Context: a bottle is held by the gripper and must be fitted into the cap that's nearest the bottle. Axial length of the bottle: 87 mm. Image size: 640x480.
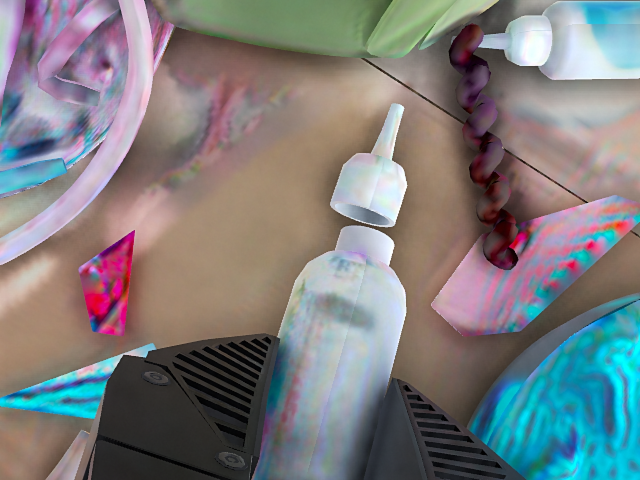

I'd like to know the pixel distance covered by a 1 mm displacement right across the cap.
3.4
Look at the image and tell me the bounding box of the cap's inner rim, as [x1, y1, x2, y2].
[334, 203, 389, 225]
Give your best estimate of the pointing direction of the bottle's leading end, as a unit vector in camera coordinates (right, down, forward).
[0.28, -0.88, 0.38]
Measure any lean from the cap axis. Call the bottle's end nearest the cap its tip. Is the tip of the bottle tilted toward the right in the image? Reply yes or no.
no
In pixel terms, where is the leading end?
x=367, y=238
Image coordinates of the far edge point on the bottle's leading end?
x=363, y=249
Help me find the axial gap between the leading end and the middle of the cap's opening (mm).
8.0 mm
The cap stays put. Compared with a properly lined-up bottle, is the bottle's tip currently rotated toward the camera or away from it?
The tip is rotated 12° away from the camera.
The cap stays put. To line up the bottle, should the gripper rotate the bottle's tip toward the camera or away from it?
Rotate the tip 12° toward the camera.
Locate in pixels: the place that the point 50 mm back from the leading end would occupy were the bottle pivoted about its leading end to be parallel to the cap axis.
x=310, y=413
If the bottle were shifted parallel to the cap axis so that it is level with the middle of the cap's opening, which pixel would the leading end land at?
x=375, y=212
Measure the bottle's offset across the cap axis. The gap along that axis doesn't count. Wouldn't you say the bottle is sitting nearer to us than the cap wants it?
Yes
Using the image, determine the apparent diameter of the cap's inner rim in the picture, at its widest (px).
58 px
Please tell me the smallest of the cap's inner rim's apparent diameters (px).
13 px
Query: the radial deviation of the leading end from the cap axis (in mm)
8.2 mm
